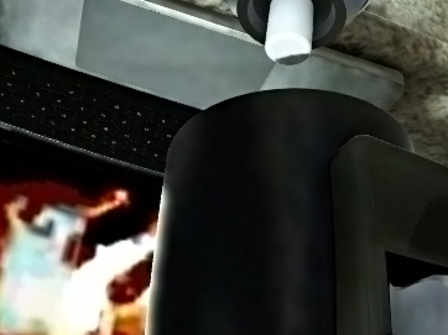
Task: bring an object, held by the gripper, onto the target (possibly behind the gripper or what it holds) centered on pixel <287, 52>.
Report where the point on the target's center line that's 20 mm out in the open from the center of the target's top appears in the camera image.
(281, 116)

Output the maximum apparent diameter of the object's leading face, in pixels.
246

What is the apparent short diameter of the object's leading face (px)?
143

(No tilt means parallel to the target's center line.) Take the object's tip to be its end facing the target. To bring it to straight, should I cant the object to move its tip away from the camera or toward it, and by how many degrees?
Tip toward the camera, 5°

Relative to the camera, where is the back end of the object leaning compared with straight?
Toward the camera

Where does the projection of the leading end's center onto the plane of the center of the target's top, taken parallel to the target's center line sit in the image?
(300, 44)

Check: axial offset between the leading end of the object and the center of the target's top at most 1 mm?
no

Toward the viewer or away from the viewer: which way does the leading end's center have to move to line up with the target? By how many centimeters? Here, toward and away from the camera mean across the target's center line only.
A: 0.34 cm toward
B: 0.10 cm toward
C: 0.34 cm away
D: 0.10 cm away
C

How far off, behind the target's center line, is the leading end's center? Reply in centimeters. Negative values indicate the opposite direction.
-0.34

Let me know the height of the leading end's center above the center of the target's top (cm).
3.65

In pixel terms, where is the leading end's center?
(290, 172)
